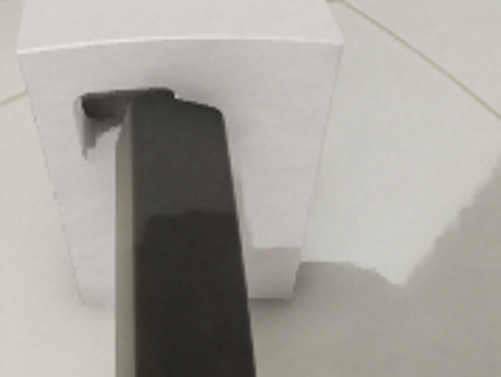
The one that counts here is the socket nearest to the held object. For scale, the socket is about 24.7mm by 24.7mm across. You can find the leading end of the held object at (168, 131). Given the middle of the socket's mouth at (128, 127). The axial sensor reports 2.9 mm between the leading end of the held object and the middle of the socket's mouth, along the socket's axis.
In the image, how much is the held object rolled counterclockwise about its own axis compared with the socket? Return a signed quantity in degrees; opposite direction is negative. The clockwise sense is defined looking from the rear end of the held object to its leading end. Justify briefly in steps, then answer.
Across its leading end, its midline runs from (122, 123) to (212, 140)
Matched to the socket, that would run from (121, 133) to (215, 130)
So it's rolled about 18° clockwise
Answer: -18
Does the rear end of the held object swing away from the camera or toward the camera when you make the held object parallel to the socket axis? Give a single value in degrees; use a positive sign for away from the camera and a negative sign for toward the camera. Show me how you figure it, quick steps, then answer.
If it were straight, the held object would be seen about 39° from end-on
It's seen about 38° from end-on
Its rear end leans 39 - 38 = 1° toward the camera, so its leading end points away from the camera
Answer: 1
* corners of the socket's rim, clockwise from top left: (70, 94), (178, 86), (181, 159), (84, 165)
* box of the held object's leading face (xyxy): [111, 89, 228, 170]
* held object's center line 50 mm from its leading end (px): (177, 280)
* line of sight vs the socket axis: 39 degrees
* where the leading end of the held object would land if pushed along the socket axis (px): (167, 124)
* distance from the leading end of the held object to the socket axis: 9.4 mm
